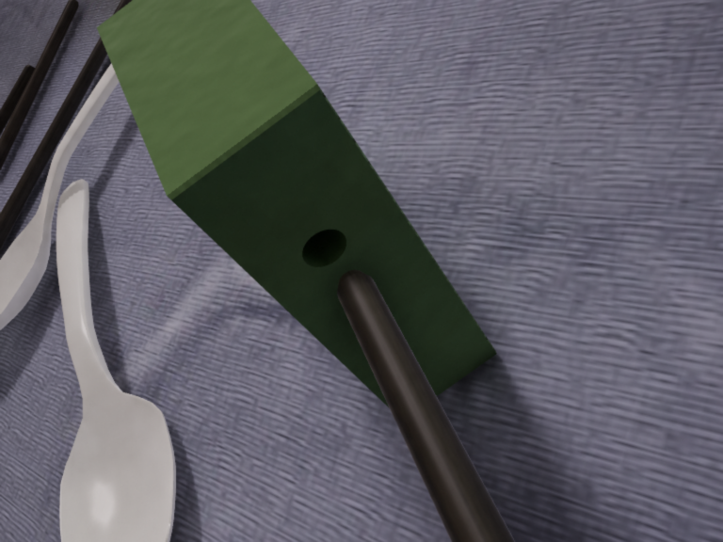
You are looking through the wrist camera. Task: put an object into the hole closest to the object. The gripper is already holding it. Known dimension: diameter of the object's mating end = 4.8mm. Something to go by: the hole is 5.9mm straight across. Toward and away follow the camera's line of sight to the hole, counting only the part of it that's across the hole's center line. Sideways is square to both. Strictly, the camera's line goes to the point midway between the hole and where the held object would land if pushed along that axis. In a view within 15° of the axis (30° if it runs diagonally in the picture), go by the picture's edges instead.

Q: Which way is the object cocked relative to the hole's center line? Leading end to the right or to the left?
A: right
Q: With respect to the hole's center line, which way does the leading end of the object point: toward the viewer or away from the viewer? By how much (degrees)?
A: 2 degrees away
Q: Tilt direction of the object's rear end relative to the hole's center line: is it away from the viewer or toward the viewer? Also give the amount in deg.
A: 2 degrees toward
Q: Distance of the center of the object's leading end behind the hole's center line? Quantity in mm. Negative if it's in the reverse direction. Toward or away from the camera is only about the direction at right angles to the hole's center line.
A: -2.5
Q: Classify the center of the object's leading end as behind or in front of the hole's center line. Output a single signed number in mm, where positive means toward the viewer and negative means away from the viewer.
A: +2.5
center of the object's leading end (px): (351, 280)
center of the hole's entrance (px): (324, 248)
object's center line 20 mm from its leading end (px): (419, 415)
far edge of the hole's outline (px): (333, 262)
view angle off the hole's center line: 45 degrees
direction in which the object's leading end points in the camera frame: [-0.34, -0.64, 0.69]
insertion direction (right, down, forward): [-0.41, -0.63, 0.67]
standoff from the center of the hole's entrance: 9.1 mm
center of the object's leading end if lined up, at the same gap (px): (353, 295)
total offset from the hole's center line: 2.6 mm
